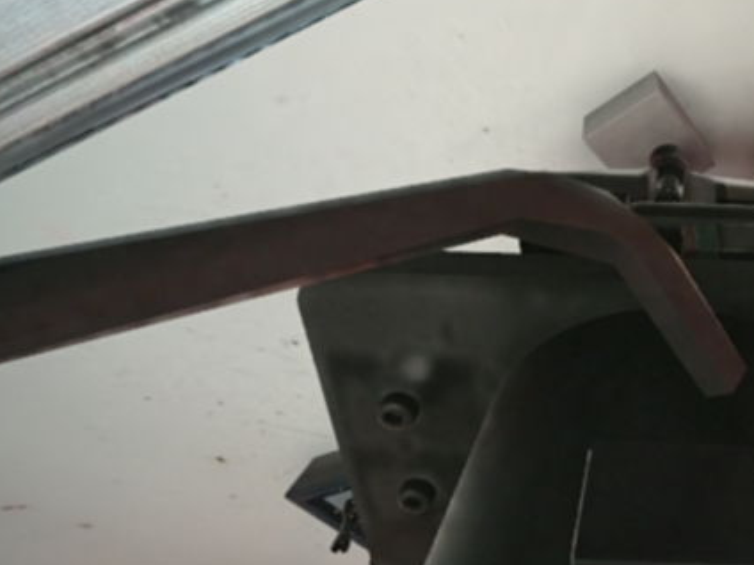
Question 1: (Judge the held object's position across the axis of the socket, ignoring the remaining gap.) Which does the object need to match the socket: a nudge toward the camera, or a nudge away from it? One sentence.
It needs a nudge away from the camera.
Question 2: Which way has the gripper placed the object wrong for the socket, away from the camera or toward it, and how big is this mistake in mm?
Toward the camera, 2.0 mm.
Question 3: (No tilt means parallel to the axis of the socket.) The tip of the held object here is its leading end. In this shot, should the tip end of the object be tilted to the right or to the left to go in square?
It should be tilted to the left.
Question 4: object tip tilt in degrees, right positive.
8
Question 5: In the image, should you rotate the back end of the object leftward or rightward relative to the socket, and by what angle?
Rightward, 8°
